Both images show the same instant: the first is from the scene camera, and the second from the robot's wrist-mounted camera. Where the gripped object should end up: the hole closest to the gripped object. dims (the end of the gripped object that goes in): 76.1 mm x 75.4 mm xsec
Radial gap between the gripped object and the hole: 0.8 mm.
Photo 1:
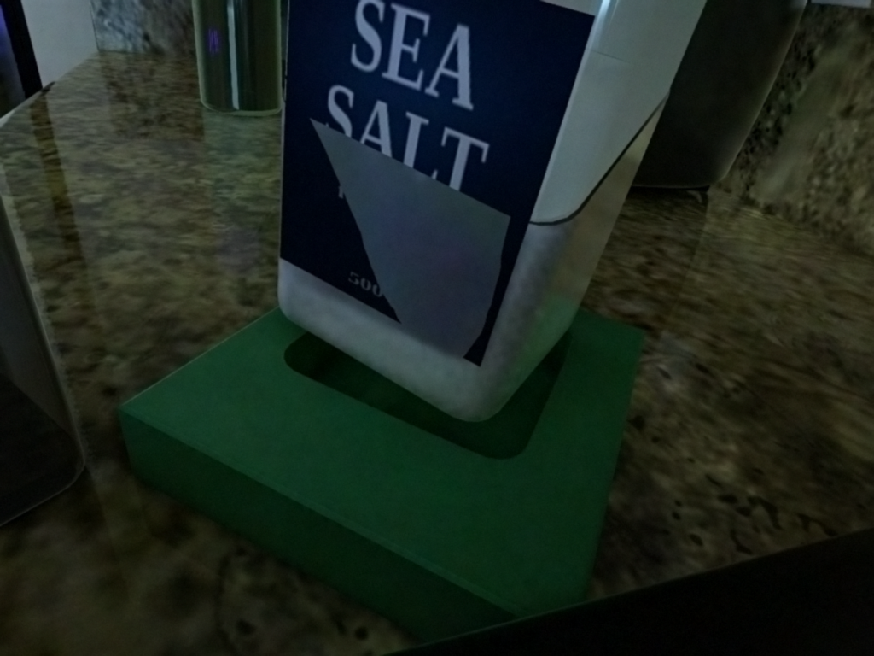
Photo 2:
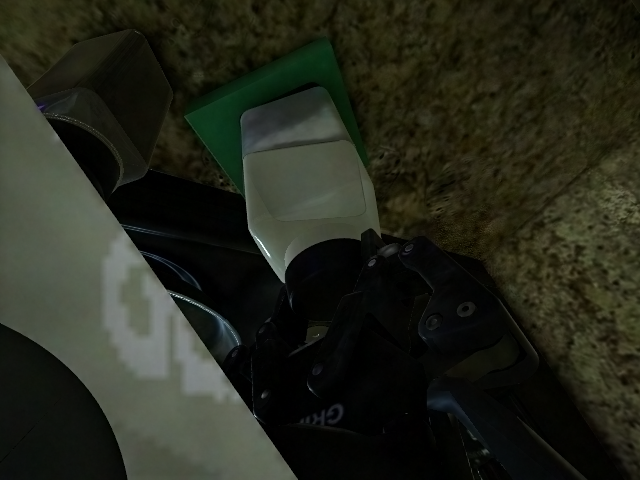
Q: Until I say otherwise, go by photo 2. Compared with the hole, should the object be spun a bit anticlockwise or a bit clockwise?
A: anticlockwise
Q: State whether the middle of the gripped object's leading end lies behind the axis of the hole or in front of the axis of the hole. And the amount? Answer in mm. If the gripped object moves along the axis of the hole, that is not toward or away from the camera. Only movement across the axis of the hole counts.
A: 4.6 mm in front
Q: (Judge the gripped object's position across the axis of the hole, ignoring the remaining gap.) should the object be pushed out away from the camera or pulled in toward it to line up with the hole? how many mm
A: pushed out away from the camera, 4.6 mm
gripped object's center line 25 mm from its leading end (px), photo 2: [298, 152]
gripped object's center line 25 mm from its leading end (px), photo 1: [449, 250]
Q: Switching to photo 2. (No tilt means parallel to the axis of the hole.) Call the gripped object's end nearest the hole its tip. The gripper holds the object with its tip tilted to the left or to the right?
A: The tip is tilted to the left.
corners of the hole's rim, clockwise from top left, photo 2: [232, 117], [318, 77], [346, 153], [274, 184]
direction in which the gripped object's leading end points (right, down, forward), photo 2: [-0.20, -0.73, 0.65]
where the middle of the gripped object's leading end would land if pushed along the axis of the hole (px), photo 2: [292, 132]
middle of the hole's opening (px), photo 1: [440, 344]
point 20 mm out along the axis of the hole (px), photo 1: [449, 291]
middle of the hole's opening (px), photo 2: [293, 137]
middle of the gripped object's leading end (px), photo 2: [293, 136]
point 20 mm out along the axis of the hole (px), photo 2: [296, 148]
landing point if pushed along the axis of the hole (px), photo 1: [430, 337]
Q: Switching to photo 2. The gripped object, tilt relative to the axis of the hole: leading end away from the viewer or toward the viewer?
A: toward
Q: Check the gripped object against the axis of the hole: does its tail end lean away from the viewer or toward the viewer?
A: away
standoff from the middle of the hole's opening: 7.2 mm
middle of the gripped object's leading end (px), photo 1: [433, 319]
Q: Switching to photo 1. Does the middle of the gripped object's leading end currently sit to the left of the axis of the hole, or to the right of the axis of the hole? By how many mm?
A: 3.7 mm left
